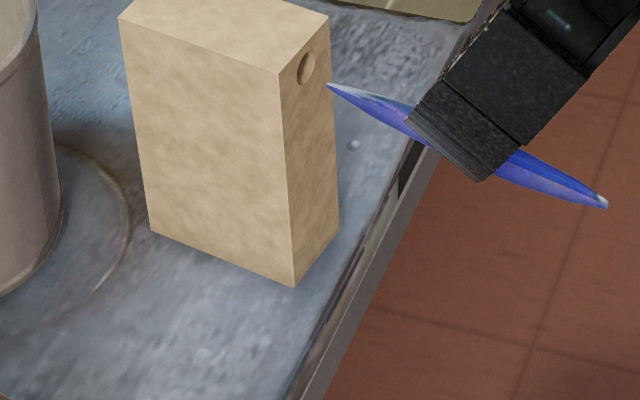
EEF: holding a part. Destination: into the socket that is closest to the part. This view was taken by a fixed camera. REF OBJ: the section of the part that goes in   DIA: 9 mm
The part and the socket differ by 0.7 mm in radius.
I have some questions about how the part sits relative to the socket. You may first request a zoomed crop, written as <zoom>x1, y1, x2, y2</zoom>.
<zoom>260, 0, 430, 170</zoom>
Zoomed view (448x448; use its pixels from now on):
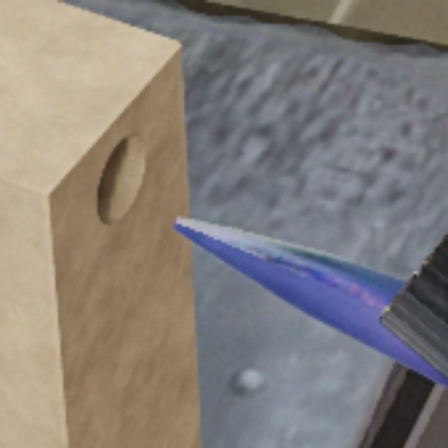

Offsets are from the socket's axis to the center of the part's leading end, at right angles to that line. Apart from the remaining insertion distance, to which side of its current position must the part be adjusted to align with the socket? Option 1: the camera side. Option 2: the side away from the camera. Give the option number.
1

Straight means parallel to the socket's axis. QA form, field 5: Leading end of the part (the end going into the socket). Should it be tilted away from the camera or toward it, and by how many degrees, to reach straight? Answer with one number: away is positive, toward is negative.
6.5°

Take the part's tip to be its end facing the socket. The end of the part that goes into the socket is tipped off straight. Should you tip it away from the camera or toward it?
away
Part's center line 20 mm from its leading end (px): [342, 294]
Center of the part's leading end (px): [175, 222]

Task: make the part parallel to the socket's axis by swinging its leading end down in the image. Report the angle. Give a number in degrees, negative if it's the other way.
3.7

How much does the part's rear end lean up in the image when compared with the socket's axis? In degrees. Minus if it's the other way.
-3.7
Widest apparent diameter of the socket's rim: 96 px
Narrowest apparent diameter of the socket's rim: 40 px
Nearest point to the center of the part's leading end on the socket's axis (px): [177, 198]
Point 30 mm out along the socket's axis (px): [368, 265]
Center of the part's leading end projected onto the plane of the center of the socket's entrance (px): [120, 202]
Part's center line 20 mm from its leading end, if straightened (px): [340, 280]
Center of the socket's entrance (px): [121, 179]
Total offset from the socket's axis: 0.30 cm
